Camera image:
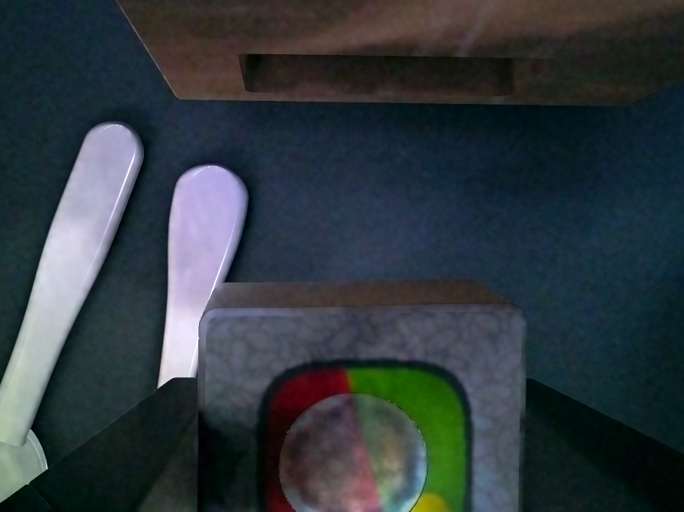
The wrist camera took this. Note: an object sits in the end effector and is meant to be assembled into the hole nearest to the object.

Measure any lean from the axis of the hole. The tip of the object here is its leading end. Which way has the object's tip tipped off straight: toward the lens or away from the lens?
Toward the lens, by 7°.
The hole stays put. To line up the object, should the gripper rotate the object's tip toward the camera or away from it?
Rotate the tip 7° away from the camera.
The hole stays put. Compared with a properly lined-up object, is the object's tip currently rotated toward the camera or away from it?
The tip is rotated 7° toward the camera.
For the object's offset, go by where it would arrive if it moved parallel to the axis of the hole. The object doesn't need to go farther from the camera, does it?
Yes, it does.
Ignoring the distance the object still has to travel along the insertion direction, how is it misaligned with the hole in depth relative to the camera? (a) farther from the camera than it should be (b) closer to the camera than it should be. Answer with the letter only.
b
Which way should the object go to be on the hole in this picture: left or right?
right
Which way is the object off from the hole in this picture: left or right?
left
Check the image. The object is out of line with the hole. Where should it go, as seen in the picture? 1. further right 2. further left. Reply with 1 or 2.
1
